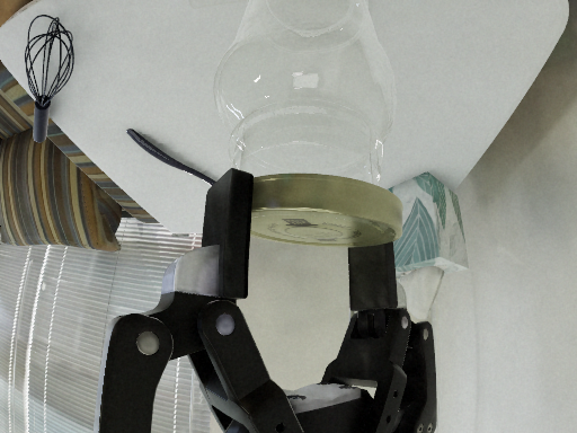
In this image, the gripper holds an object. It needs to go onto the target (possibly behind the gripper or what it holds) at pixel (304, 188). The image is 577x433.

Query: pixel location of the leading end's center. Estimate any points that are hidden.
[314, 206]

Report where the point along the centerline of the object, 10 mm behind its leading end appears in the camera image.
[312, 232]

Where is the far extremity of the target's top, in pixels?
[305, 218]

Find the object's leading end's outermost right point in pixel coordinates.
[399, 212]

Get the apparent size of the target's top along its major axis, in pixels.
150 px

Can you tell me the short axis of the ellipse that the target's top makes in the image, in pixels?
75 px

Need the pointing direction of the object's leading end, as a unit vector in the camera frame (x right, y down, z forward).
[0.09, -0.97, 0.23]

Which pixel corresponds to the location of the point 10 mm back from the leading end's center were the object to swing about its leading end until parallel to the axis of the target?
[314, 230]

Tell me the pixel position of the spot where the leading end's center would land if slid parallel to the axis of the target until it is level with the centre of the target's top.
[315, 188]

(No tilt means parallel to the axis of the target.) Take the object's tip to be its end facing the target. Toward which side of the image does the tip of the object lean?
Right

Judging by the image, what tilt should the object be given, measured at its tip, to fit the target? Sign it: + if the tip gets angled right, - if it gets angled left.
-3°

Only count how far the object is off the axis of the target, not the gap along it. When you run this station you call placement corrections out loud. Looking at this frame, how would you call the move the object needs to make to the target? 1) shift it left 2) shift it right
1

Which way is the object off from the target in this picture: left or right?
right

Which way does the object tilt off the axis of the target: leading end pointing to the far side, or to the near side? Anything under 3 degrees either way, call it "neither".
near side

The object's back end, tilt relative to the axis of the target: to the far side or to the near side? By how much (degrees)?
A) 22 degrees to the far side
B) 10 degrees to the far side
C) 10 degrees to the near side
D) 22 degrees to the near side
B
